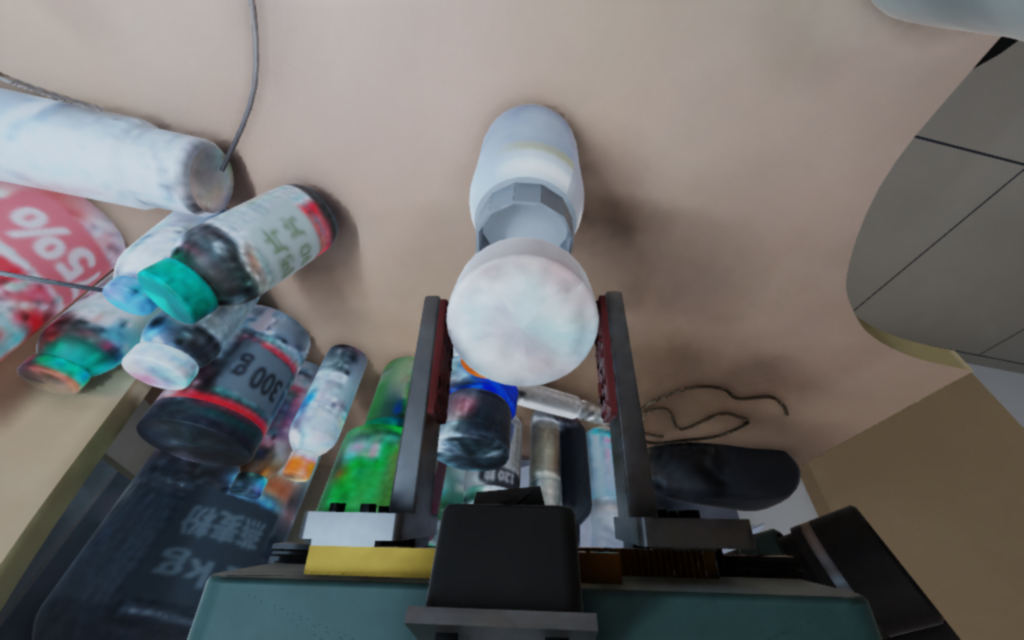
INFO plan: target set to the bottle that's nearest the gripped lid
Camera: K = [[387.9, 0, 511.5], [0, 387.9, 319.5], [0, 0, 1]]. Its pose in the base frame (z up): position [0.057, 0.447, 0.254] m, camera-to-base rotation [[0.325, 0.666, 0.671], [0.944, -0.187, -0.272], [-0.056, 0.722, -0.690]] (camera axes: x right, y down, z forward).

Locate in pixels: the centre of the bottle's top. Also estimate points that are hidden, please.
(523, 245)
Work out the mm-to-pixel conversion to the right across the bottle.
2.2
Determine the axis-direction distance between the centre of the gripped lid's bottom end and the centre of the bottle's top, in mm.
40.5
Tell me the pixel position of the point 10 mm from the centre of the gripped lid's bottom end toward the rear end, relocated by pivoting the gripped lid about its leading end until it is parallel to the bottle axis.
(522, 320)
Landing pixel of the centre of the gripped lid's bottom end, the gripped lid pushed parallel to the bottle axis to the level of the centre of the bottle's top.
(526, 240)
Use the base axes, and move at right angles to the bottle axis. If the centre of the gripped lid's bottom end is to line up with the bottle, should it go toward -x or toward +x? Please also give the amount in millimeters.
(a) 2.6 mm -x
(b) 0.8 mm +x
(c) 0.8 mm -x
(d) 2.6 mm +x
d
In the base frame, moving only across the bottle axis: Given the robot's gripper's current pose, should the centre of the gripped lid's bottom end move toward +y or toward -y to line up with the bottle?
-y
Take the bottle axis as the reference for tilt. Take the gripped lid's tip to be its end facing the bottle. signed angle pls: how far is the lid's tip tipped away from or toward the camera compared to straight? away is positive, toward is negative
+17°
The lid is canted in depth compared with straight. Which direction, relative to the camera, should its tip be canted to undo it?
Toward the camera
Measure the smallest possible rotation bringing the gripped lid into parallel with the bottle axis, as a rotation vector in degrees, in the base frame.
[6, 16, 0]
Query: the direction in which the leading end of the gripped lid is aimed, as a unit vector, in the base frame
[0.27, -0.10, -0.96]
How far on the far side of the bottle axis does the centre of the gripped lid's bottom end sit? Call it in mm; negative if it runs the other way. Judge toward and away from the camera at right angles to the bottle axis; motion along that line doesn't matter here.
-3.2
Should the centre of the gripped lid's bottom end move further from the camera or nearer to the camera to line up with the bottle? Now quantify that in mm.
3.2 mm further
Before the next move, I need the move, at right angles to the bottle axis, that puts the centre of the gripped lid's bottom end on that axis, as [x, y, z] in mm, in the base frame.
[2.6, -2.1, 0.0]
